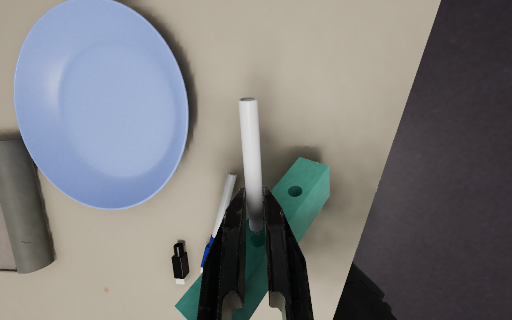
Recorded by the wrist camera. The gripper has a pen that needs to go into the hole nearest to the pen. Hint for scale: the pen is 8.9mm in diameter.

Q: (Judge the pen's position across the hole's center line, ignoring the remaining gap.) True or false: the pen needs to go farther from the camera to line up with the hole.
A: False
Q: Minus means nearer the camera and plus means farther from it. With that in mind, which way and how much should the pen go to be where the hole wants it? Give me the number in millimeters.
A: -2.2 mm
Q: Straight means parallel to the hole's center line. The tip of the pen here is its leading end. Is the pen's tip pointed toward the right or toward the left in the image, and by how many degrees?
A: Toward the left, 12°
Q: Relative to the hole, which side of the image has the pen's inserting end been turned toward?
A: Left
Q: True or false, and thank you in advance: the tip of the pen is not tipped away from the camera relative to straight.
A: True
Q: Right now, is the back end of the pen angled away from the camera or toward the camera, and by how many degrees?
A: Away from the camera, 11 degrees
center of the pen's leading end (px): (257, 234)
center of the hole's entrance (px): (258, 239)
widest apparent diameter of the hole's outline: 17 px
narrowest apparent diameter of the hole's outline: 15 px
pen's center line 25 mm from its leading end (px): (254, 199)
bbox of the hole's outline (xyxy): [250, 232, 266, 247]
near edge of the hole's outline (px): (260, 246)
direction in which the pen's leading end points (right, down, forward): [0.05, 0.89, 0.45]
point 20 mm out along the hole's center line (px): (250, 219)
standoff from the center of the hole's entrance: 2.0 mm
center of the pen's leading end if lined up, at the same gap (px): (257, 237)
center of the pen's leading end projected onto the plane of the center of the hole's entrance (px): (257, 236)
